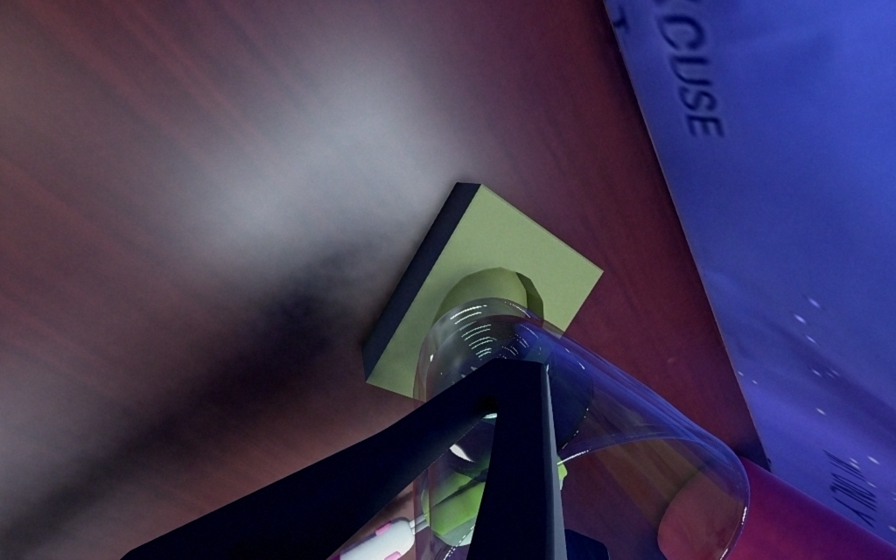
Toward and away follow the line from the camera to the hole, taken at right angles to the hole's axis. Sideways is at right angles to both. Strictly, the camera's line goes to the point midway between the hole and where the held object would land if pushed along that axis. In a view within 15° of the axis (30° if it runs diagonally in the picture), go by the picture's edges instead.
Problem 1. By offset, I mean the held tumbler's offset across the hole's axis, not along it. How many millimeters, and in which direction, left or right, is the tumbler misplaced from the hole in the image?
14 mm, left
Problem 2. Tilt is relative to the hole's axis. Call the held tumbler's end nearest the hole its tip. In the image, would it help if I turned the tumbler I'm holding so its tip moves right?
No
